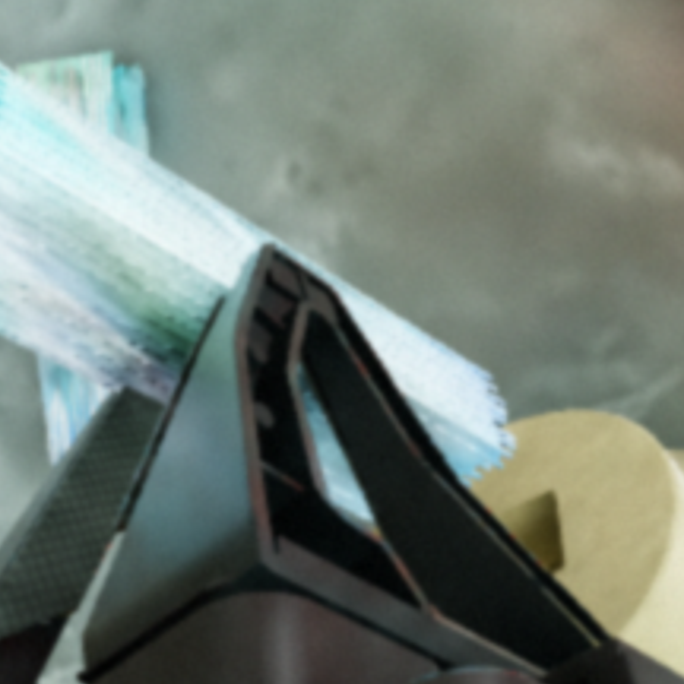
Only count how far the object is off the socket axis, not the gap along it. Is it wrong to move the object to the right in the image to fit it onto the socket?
Yes
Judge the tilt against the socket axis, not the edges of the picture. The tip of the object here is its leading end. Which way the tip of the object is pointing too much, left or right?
It points too much to the right.
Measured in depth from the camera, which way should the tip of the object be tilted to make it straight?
Toward the camera
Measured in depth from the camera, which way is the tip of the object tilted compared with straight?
Away from the camera
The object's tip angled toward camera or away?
away
